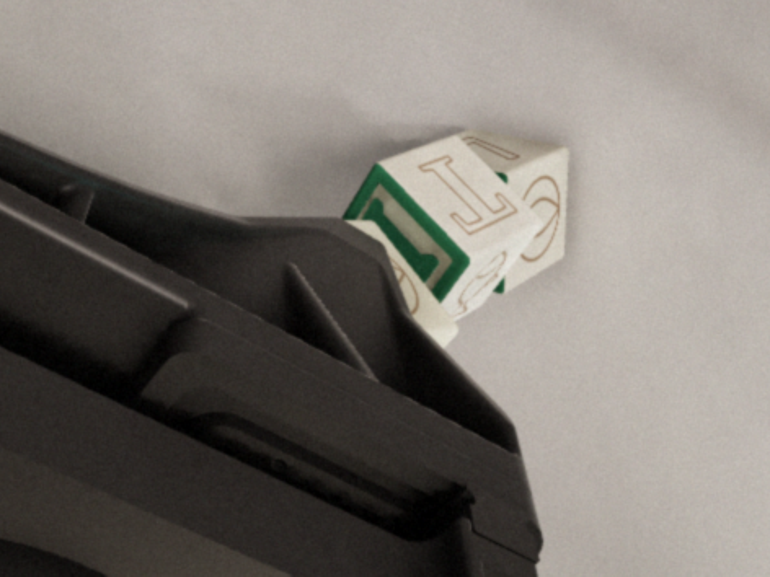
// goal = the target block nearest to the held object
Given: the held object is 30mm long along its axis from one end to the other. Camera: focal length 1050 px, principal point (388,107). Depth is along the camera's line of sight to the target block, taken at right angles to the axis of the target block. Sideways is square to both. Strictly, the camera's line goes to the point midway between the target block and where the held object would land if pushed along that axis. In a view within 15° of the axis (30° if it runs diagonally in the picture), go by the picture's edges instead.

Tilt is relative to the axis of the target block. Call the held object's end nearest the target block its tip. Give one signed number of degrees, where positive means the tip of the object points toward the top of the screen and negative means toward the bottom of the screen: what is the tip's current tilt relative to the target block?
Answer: -13
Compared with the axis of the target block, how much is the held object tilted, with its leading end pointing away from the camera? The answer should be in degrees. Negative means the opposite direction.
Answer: 12
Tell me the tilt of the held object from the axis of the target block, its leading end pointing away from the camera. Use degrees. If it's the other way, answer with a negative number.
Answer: 12
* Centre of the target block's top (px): (389,257)
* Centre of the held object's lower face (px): (372,322)
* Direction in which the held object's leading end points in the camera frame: [0.56, 0.10, 0.82]
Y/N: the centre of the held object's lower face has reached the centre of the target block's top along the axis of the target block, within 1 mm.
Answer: No
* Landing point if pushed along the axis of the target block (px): (411,301)
